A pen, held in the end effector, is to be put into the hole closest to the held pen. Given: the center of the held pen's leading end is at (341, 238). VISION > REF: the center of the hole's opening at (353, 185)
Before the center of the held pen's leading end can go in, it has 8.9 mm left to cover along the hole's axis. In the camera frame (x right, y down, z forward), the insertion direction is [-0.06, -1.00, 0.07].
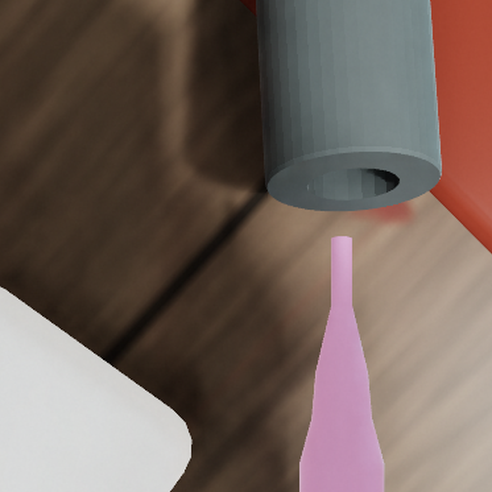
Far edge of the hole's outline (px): (353, 199)
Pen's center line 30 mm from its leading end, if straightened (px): (354, 463)
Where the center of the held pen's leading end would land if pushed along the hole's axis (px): (338, 174)

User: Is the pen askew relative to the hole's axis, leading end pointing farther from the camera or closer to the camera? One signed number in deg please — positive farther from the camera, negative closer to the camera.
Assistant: -1

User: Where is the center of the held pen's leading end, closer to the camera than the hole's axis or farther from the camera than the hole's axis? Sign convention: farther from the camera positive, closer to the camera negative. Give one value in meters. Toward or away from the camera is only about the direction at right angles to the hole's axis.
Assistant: -0.005

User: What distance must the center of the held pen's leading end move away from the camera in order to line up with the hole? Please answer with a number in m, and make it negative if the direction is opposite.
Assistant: 0.005

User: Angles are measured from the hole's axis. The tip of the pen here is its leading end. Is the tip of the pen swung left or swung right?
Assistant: It's swung right.

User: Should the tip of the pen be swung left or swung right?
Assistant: It should be swung left.
